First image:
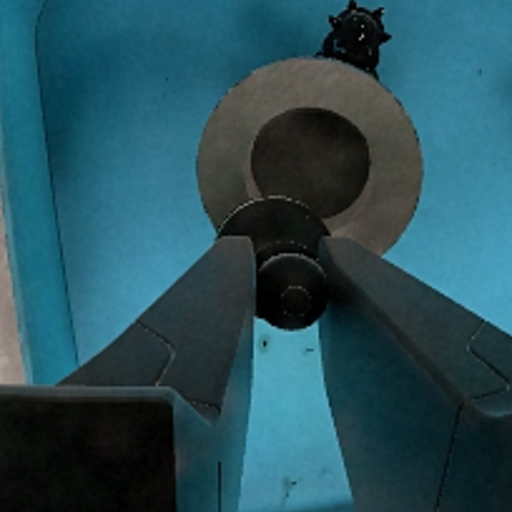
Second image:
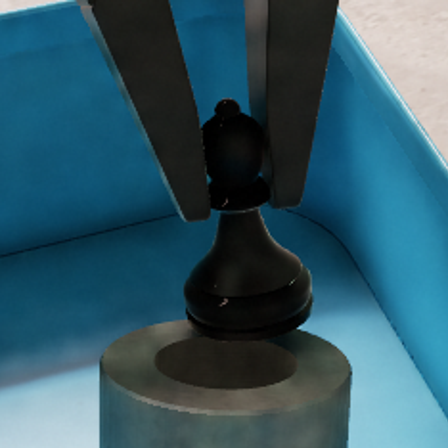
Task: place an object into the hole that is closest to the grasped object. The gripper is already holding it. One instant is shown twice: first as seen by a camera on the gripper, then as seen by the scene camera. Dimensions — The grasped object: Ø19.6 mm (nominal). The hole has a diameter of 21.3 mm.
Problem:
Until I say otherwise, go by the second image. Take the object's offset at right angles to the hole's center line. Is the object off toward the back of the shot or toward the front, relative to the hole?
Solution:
Toward the back

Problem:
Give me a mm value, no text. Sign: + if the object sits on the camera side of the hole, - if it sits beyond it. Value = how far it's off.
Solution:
-14

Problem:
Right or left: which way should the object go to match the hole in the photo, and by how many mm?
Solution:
Left, 3 mm

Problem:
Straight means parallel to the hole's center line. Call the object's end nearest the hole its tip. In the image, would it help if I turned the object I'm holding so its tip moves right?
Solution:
No

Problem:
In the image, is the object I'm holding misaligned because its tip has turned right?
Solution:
Yes

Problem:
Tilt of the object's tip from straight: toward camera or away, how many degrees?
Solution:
Away, 5.9°

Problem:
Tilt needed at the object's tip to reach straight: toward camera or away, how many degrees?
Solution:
Toward, 5.9°

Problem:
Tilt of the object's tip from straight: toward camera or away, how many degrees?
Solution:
Away, 5.9°
